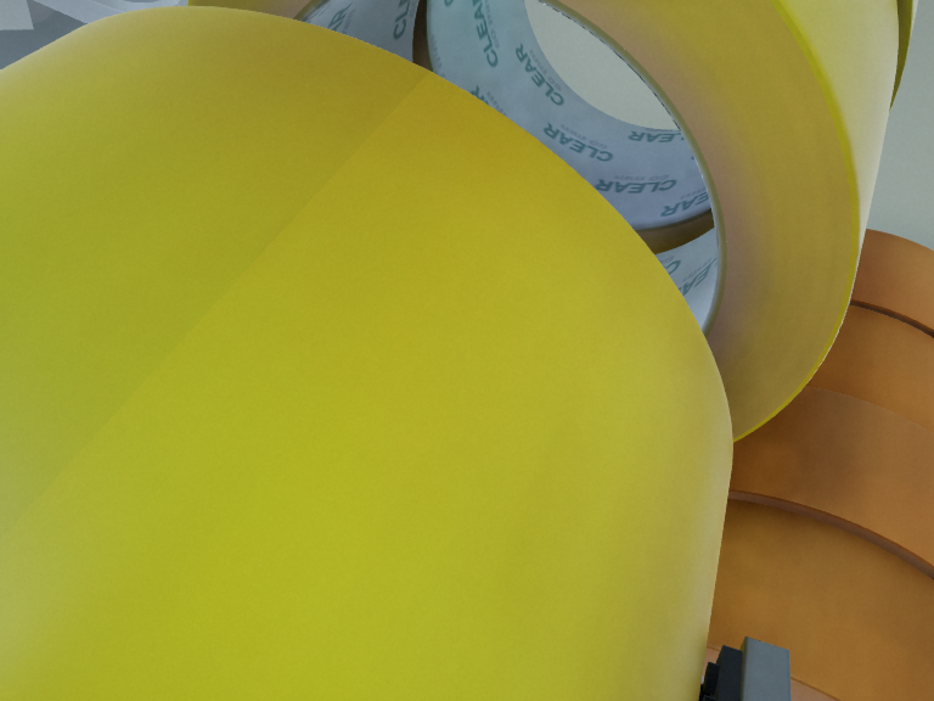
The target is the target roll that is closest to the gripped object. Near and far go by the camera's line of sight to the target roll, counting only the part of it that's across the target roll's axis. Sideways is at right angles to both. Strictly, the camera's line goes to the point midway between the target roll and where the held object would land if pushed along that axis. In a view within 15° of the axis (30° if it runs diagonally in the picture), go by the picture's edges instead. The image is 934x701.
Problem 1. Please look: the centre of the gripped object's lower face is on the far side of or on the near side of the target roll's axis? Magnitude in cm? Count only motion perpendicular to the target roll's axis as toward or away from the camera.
Far side, 1.58 cm
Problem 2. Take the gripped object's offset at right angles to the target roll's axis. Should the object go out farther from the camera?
No
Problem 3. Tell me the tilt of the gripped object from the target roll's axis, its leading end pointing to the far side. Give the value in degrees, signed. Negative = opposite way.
3
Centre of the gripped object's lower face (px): (337, 395)
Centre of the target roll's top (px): (466, 237)
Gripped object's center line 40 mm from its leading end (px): (188, 622)
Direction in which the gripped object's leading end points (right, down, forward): [0.36, -0.68, 0.64]
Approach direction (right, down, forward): [0.45, -0.65, 0.61]
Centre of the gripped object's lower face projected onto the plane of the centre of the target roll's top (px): (429, 283)
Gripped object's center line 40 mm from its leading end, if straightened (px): (162, 609)
